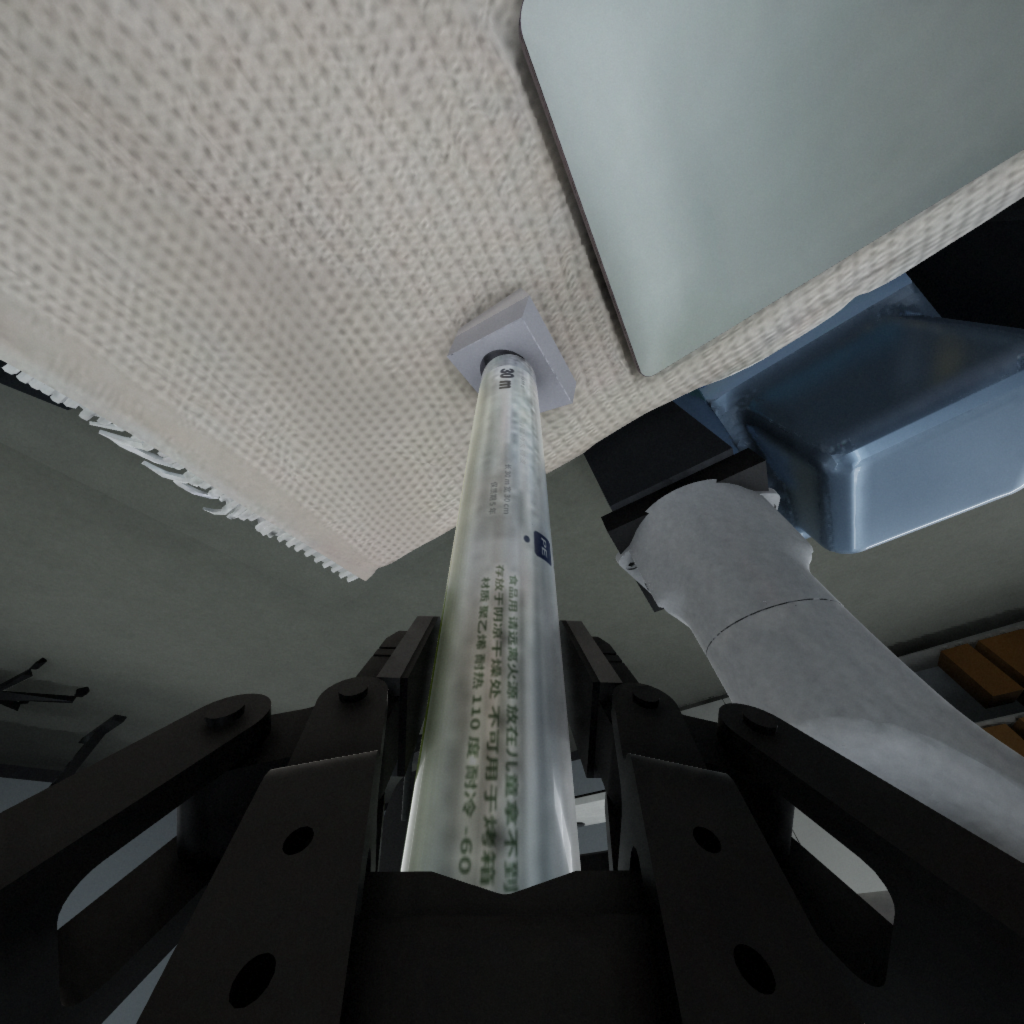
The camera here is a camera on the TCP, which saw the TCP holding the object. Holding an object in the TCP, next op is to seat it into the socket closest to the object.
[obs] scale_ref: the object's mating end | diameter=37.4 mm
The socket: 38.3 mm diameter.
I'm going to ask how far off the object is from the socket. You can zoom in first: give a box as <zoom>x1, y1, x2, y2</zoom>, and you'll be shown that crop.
<zoom>350, 310, 640, 600</zoom>
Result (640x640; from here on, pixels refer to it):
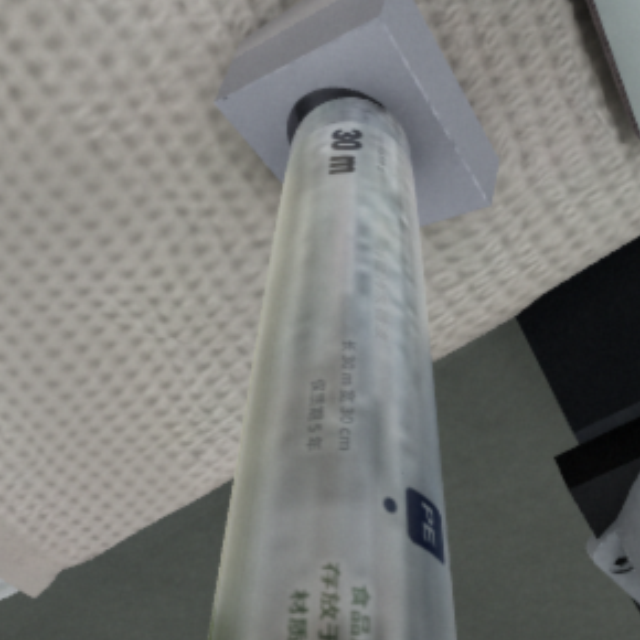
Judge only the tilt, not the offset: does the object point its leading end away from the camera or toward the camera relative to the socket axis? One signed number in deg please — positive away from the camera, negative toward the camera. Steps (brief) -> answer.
If it were straight, the object would be seen about 44° from end-on
It's seen about 26° from end-on
Its tail end leans 44 - 26 = 18° toward the camera, so its leading end points away from the camera
=> +18
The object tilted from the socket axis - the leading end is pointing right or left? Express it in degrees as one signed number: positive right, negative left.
-7
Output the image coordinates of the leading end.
[350, 157]
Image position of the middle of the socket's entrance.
[345, 142]
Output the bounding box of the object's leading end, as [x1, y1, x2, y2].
[291, 95, 409, 211]
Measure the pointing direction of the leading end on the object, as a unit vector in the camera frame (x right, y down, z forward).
[0.01, -0.75, 0.66]
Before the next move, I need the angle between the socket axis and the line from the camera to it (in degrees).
43°
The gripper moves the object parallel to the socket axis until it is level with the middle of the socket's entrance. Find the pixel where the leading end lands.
[354, 143]
